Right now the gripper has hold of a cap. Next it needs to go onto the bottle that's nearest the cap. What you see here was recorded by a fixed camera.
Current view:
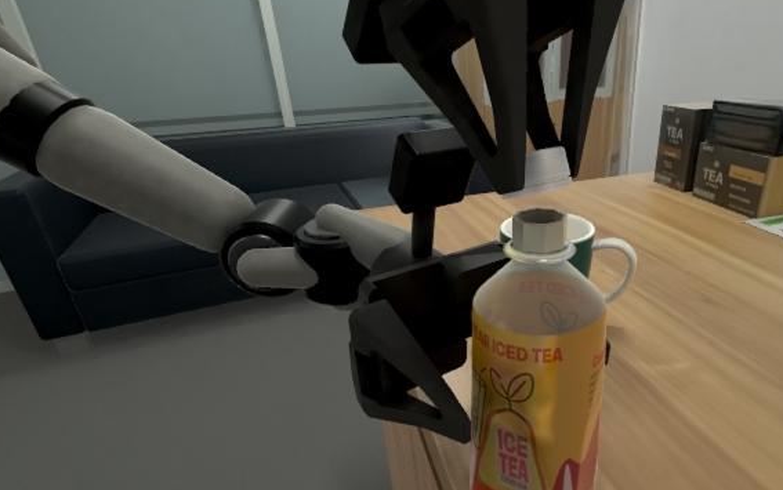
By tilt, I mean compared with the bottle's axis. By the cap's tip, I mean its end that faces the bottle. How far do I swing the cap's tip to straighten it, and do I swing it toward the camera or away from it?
13°, away from the camera
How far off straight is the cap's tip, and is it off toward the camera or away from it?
13°, toward the camera
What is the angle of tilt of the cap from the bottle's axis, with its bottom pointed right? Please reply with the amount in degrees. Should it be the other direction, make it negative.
12
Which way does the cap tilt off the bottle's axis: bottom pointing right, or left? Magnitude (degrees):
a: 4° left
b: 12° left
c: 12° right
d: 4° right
c
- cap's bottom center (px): (537, 192)
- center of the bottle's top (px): (540, 216)
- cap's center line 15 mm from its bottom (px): (530, 156)
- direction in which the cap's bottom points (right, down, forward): [0.20, 0.96, 0.18]
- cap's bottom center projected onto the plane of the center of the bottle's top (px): (536, 216)
